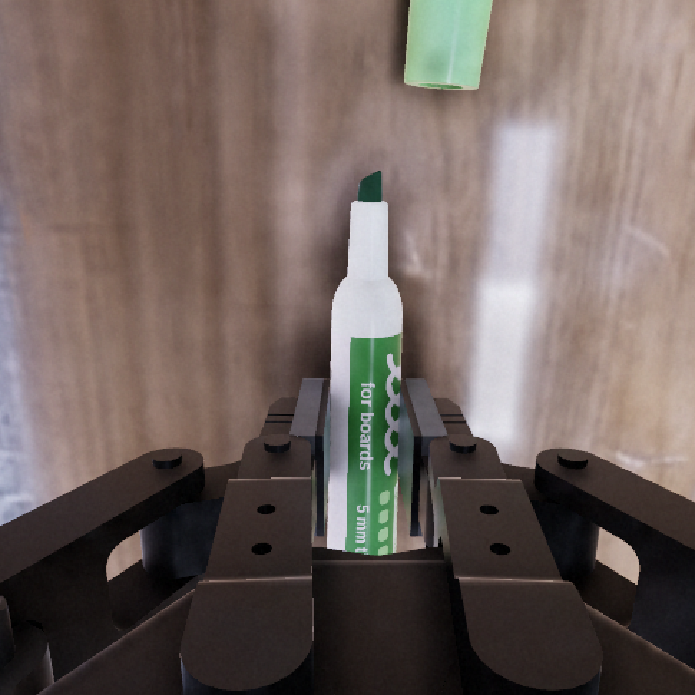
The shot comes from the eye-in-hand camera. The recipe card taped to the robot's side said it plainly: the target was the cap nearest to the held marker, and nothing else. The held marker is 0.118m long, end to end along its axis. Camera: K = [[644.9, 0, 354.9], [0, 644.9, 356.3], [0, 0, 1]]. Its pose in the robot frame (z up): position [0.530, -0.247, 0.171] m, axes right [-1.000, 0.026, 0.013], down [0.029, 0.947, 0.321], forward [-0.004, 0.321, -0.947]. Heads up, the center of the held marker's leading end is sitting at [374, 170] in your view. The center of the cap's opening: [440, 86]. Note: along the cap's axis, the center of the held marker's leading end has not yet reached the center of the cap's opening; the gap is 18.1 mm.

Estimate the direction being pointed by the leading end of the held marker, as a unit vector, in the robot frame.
[-0.04, -1.00, -0.02]

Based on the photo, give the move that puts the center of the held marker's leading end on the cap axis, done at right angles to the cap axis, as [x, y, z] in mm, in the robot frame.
[-12.5, 1.4, -4.2]

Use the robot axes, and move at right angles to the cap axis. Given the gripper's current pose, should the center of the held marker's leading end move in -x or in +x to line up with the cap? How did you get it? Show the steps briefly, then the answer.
Move right ≈ 12.2 mm, along [-0.99, 0.11, 0.09]
Move away from the camera ≈ 5.3 mm, along [-0.09, 0.02, -1.00]
x: 12.2 × -0.99 + 5.3 × -0.09 = -12.6 mm
Answer: -x

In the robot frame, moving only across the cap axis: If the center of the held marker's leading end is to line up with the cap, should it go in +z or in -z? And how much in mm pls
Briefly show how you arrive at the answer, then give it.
Move right ≈ 12.2 mm, along [-0.99, 0.11, 0.09]
Move away from the camera ≈ 5.3 mm, along [-0.09, 0.02, -1.00]
z: 12.2 × 0.09 + 5.3 × -1.0 = -4.2 mm
Answer: 4.2 mm -z

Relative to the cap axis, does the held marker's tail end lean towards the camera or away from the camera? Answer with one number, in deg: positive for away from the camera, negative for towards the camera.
-1

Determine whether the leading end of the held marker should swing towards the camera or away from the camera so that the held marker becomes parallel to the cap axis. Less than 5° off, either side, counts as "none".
none

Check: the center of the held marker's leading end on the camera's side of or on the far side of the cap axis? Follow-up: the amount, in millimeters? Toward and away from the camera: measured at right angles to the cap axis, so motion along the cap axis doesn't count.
Can't tell exactly from this view: probably between 16.0 mm to the camera's side and 3.0 mm to the camera's side. A closer look or another angle would help.

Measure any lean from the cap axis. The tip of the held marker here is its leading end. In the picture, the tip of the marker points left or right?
left

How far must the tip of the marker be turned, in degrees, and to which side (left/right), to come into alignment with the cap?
4 degrees, right

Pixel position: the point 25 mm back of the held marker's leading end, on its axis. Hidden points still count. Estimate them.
[371, 285]

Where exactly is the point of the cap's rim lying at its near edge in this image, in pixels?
[442, 83]

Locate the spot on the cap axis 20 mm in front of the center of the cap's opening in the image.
[429, 183]

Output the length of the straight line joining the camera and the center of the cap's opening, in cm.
14.9 cm

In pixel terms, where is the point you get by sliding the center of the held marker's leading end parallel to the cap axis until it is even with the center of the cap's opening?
[382, 78]
